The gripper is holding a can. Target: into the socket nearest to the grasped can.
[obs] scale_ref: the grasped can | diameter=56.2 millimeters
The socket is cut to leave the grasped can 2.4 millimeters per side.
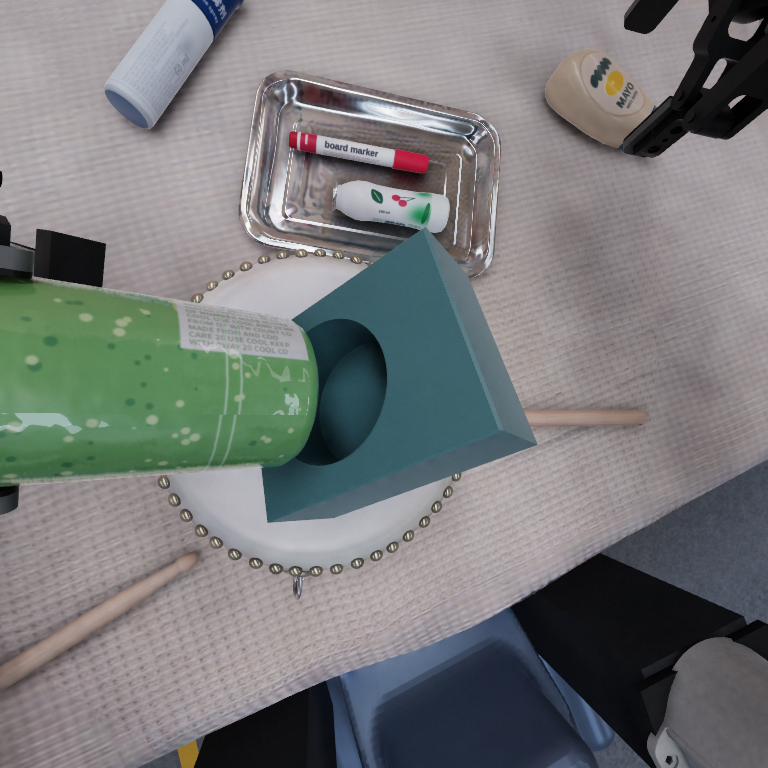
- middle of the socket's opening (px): (324,389)
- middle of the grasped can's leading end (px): (291,391)
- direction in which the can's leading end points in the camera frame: [0.80, 0.05, 0.59]
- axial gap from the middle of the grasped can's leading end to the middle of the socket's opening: 1.24 cm
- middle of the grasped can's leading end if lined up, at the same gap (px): (302,382)
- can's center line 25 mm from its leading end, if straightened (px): (237,376)
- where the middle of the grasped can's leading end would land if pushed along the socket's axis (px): (313,398)

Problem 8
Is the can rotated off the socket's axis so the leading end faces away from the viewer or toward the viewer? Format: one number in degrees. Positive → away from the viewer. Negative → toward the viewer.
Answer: -17.1

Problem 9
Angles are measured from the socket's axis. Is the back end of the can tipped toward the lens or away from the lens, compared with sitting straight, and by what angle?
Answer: Away from the lens, 17.1°

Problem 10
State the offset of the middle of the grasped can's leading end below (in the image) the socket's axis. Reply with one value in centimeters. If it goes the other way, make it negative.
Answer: 0.46

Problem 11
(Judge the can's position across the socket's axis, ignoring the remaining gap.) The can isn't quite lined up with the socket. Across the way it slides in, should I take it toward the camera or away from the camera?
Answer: toward
